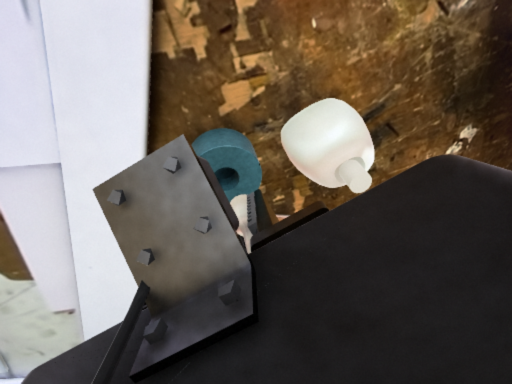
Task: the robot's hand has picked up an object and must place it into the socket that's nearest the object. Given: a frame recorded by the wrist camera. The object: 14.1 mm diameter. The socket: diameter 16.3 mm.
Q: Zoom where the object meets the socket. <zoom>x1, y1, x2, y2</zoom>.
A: <zoom>180, 130, 290, 240</zoom>
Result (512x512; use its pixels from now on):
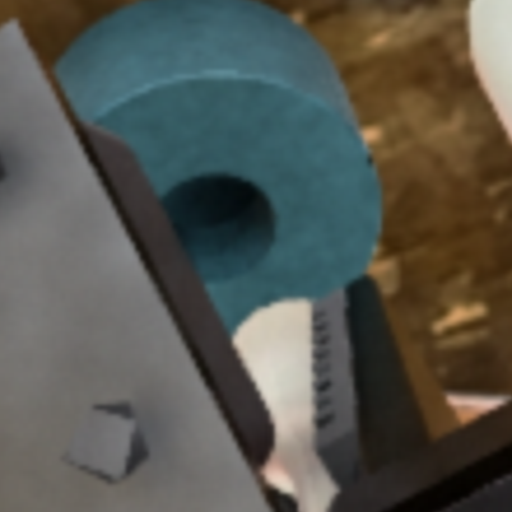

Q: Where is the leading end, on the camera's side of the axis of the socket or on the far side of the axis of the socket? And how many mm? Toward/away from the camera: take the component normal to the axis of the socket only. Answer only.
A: Camera's side, 0.5 mm

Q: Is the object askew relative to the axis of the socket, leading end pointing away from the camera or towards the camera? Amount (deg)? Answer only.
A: Away, 1°
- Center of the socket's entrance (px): [213, 229]
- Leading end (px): [291, 351]
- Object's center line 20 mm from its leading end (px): [319, 467]
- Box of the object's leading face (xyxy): [228, 299, 354, 401]
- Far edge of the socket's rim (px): [225, 281]
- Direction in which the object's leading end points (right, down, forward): [-0.17, -0.56, 0.81]
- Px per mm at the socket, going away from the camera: 6.6
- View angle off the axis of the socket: 33°
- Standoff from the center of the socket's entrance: 28.7 mm
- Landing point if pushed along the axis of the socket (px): [258, 216]
